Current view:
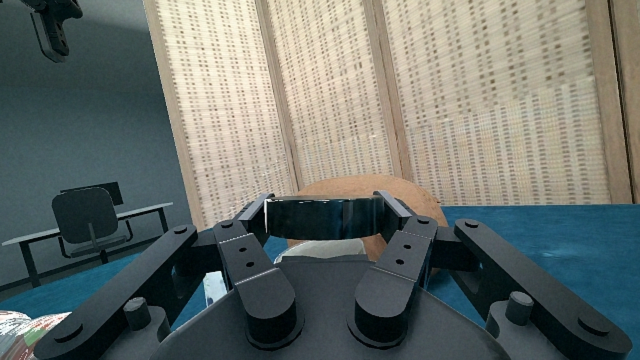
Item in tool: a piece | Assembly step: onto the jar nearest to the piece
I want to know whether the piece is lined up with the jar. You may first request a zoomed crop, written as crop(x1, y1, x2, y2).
crop(220, 140, 440, 360)
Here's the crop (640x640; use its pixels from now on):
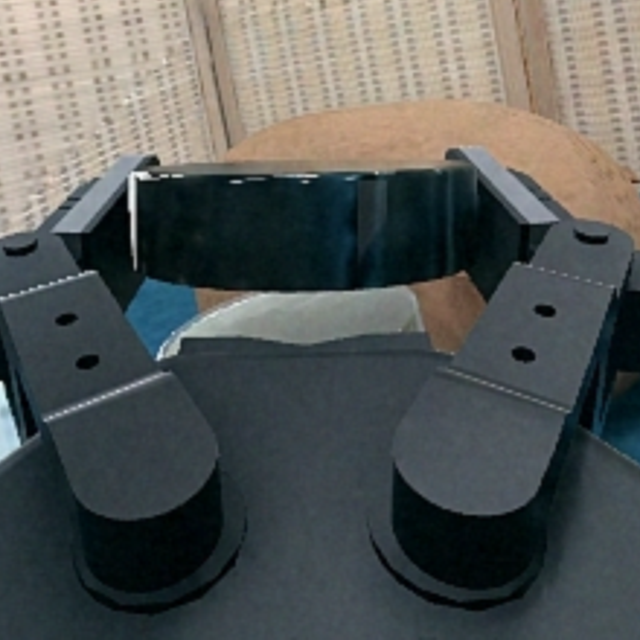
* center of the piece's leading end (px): (304, 255)
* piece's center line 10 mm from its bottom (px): (303, 203)
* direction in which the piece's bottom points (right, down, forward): [0.02, 1.00, -0.03]
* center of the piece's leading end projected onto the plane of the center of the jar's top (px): (324, 347)
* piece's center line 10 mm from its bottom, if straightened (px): (293, 205)
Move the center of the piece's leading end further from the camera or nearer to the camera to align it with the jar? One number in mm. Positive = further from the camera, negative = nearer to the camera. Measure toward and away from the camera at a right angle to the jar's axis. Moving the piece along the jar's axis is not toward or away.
18.7
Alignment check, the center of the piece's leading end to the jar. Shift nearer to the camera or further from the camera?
further
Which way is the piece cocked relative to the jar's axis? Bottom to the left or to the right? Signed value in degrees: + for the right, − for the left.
-11
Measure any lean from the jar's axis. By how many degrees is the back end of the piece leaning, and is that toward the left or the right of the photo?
11°, toward the right.
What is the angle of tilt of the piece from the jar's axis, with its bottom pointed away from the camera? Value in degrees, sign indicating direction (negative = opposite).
-5
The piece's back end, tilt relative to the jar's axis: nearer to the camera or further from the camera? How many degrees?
5 degrees further
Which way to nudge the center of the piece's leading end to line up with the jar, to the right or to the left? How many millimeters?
6.3 mm left
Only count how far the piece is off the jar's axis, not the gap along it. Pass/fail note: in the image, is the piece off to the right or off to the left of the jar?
Off to the right
